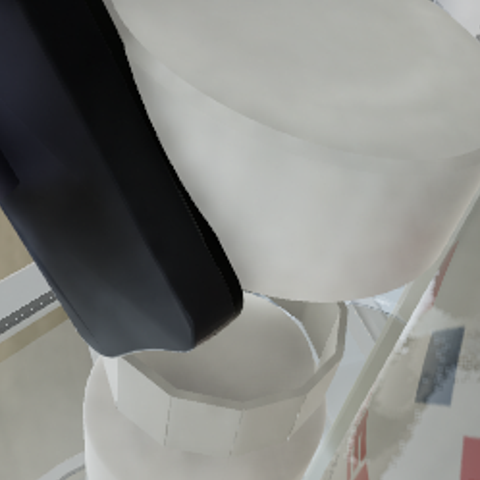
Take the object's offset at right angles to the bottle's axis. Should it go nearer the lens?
No
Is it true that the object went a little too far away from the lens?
No
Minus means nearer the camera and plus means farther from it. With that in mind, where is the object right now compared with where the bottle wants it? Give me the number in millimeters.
-1 mm
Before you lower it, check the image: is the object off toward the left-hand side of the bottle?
No
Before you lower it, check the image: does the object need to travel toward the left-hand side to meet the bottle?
Yes
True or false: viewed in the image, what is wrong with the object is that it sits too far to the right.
True
